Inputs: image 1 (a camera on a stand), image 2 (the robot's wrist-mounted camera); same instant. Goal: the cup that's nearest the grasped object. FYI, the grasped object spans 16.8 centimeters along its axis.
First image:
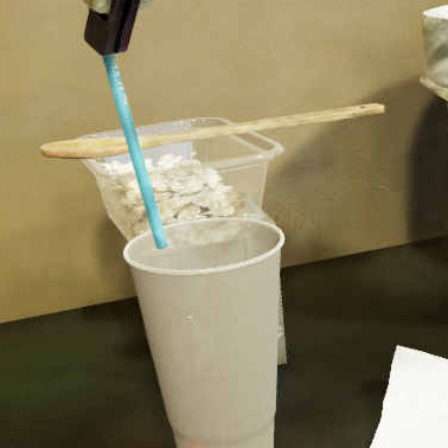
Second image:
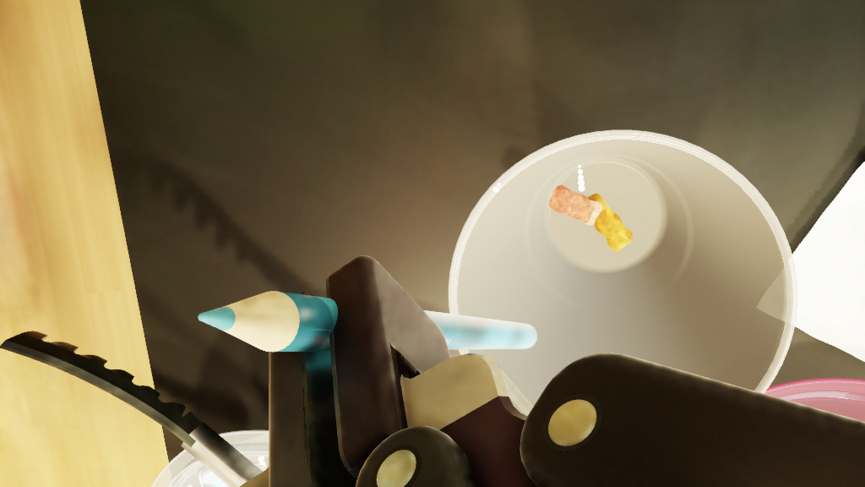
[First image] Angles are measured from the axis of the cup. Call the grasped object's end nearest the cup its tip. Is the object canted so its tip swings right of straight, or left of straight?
Right
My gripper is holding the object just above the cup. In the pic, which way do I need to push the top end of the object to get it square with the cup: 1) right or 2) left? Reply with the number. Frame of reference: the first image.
1
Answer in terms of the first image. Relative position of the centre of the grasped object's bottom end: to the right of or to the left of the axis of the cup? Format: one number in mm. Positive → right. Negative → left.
-25
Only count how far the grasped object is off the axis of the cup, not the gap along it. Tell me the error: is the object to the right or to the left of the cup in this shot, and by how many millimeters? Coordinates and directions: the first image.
To the left, 25 millimeters
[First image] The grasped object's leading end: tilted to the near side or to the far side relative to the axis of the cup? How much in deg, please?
16 degrees to the near side
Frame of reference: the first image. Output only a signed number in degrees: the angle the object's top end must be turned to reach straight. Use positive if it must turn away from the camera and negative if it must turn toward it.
-16
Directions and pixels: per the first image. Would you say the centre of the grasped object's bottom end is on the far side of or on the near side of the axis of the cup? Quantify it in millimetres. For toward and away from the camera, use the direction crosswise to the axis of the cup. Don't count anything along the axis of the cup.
13 mm to the near side
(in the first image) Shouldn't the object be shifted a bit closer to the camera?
No
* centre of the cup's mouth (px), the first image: [203, 241]
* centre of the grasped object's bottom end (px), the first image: [162, 248]
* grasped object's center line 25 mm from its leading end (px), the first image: [151, 208]
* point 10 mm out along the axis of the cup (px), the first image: [201, 226]
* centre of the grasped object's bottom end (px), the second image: [525, 336]
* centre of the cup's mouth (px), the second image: [616, 301]
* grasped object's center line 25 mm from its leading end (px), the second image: [506, 335]
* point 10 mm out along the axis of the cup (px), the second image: [618, 310]
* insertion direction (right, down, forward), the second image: [0.18, -0.18, 0.97]
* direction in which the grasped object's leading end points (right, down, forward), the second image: [0.31, 0.12, 0.95]
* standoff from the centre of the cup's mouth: 3 mm
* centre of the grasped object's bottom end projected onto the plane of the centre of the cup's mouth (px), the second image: [526, 333]
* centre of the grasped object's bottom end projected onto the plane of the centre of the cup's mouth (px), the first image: [163, 253]
